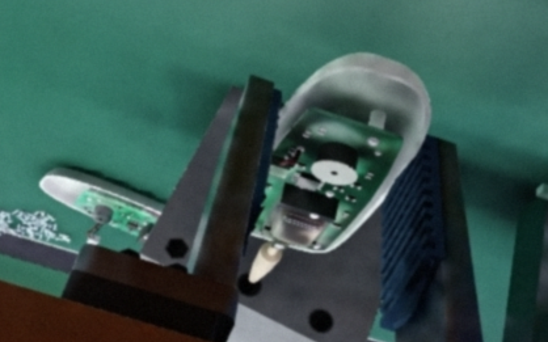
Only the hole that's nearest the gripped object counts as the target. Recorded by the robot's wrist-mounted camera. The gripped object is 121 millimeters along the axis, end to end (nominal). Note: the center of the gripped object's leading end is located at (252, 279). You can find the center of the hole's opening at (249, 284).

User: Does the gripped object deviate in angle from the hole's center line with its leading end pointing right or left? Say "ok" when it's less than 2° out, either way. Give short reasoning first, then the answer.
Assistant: Leading end at (252, 279)
50 mm back along its center line: (294, 218)
If it were straight, that would be at (293, 218)
The difference has a component of 0.7 px right
At about 3.58 px/mm, that's 0.7 / 3.58 = 0.2 mm
Its rear end leans asin(0.2 / 50) = 0° that way
Final answer: ok

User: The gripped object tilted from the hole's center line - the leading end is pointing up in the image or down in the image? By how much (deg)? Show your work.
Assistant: Leading end at (252, 279)
50 mm back along its center line: (294, 218)
If it were straight, that would be at (293, 218)
The difference has a component of 0.5 px down in the image
At about 3.38 px/mm, that's 0.5 / 3.38 = 0.1 mm
Its rear end leans asin(0.1 / 50) = 0° that way
Final answer: 0°

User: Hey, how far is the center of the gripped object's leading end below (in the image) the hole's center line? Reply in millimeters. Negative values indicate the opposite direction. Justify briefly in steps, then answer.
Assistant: Leading end at (252, 279), hole at (249, 284)
Gap along the axis ≈ 10.3 mm
Pushed straight in, it lands at (246, 289)
Its miss has a component of 4.8 px down in the image
Scale that way ≈ 2.88 px/mm
Offset = 4.8 / 2.88 = 1.7 mm
Final answer: 1.7

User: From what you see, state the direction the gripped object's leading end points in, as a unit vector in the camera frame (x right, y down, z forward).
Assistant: [-0.25, 0.45, 0.86]
